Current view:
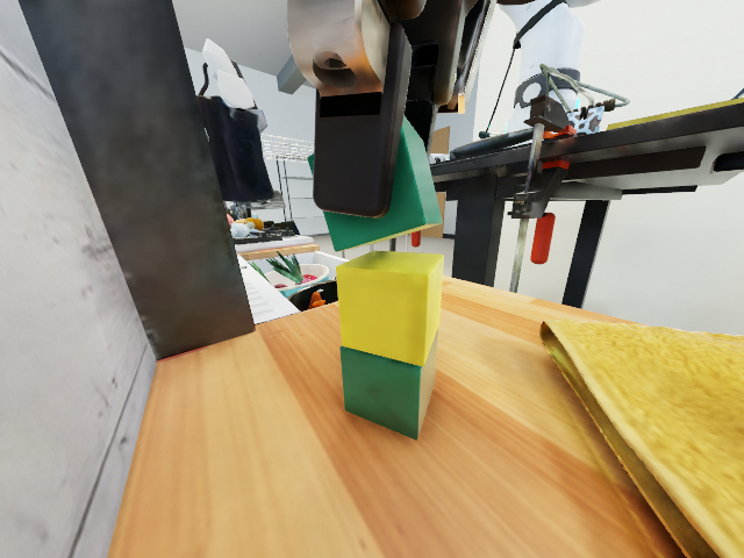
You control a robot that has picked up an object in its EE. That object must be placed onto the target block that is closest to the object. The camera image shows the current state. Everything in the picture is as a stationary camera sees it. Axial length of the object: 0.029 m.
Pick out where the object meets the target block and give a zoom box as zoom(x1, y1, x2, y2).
zoom(300, 140, 530, 370)
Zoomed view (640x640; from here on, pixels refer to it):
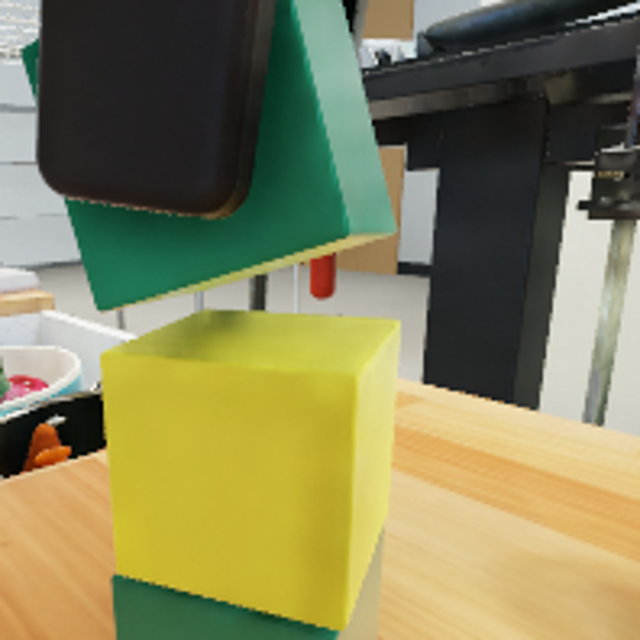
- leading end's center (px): (258, 270)
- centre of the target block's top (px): (262, 333)
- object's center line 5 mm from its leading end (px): (248, 230)
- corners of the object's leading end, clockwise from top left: (95, 314), (350, 236), (398, 233), (204, 291)
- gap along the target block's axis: 7.5 mm
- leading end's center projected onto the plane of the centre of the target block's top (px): (258, 332)
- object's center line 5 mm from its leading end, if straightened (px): (258, 228)
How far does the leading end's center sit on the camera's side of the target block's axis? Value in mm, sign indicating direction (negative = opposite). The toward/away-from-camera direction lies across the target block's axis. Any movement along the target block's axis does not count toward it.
-0.7
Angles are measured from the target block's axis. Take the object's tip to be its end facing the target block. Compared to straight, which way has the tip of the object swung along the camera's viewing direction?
Toward the camera
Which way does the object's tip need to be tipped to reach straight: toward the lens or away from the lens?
Away from the lens, by 9.0°.
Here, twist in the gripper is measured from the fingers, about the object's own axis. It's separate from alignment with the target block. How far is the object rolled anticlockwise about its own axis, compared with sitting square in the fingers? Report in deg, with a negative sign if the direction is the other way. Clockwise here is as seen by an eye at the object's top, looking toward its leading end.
0.4
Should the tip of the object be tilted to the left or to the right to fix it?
The tip should be tilted to the left.
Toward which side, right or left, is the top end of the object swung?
left
